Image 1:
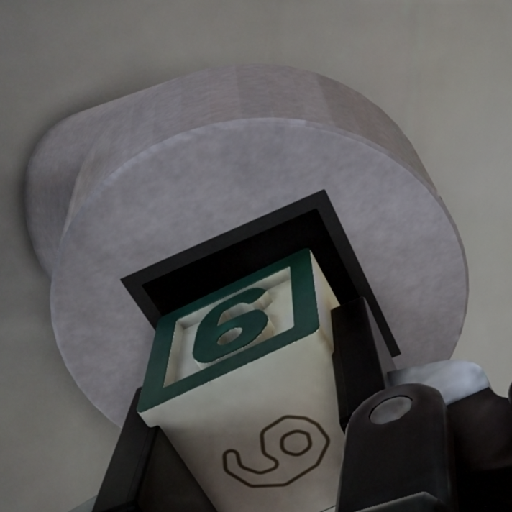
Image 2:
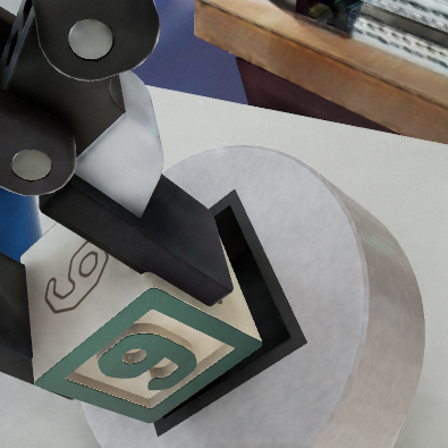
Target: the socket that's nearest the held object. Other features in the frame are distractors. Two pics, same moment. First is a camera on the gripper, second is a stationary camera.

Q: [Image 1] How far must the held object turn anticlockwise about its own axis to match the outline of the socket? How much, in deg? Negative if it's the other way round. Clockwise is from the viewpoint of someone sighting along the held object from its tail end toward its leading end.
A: -2
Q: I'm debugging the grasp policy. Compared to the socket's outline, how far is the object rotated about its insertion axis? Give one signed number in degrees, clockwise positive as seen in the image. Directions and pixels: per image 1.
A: -2°
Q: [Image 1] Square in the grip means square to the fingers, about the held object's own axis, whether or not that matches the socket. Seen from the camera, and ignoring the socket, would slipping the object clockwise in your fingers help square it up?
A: Yes
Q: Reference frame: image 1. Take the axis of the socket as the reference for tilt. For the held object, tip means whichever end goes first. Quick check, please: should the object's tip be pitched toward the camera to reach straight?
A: Yes
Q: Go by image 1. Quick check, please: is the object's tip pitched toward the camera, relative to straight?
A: No
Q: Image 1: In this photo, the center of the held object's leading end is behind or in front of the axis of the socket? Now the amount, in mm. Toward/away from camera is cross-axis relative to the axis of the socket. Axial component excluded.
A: 4 mm behind
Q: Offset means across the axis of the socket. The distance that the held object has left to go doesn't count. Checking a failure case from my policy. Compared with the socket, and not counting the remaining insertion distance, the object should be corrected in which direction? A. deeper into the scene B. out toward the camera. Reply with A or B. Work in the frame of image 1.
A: B
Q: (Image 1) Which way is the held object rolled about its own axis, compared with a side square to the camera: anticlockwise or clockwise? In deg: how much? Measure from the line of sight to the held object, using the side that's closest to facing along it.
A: 26° anticlockwise
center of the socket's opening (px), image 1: (269, 319)
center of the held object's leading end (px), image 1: (272, 349)
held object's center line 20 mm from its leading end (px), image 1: (275, 410)
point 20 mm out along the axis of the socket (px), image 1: (279, 387)
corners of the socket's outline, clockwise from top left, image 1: (140, 284), (316, 207), (384, 349), (229, 414)
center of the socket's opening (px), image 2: (197, 309)
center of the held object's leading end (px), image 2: (186, 323)
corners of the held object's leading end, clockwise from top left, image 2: (123, 307), (218, 229), (265, 344), (151, 424)
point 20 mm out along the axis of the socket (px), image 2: (134, 286)
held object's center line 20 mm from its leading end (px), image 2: (116, 290)
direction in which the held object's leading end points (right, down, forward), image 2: [0.68, 0.41, 0.62]
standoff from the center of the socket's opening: 4 mm
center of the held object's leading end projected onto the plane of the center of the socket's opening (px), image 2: (197, 327)
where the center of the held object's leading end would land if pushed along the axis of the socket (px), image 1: (271, 336)
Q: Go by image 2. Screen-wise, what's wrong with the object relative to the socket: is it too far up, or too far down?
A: It's too far down on the screen.
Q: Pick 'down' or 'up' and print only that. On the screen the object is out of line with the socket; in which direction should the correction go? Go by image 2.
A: up
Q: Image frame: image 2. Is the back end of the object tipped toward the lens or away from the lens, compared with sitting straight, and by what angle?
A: Away from the lens, 6°
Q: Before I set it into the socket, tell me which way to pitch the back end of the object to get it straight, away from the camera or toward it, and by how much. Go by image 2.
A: Toward the camera by 6°
